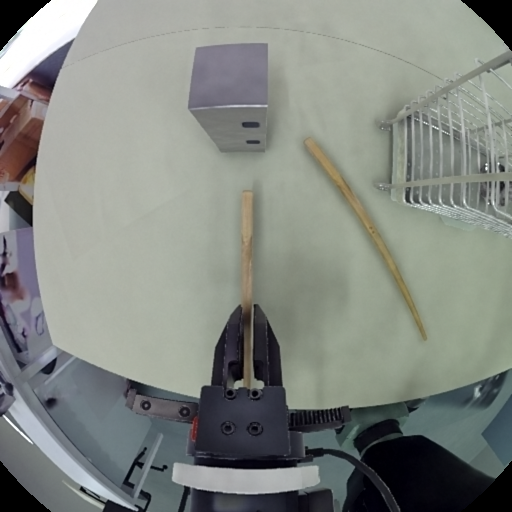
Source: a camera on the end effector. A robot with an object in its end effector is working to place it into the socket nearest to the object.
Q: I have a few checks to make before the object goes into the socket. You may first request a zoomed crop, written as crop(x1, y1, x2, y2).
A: crop(190, 110, 330, 250)
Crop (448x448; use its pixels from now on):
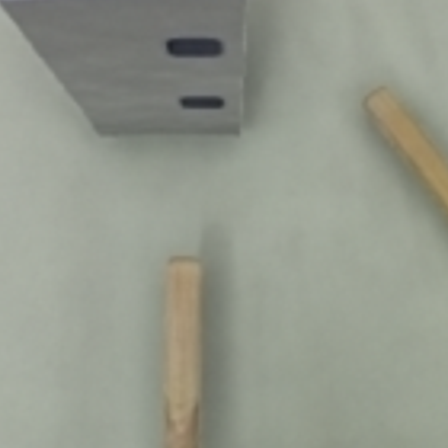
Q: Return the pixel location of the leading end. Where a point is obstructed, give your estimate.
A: (184, 258)
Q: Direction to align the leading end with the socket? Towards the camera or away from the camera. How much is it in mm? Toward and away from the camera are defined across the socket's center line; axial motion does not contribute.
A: Can't tell exactly from this view: somewhere between 9.0 mm towards and 2.0 mm away. I'd look again from closer, or from another side.
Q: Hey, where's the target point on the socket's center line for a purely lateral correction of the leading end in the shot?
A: (198, 257)
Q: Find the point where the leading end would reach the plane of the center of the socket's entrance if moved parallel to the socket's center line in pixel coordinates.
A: (187, 104)
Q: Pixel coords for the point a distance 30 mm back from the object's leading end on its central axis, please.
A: (182, 401)
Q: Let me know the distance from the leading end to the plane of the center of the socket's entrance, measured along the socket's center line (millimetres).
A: 33.4 mm
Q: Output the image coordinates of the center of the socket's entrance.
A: (202, 102)
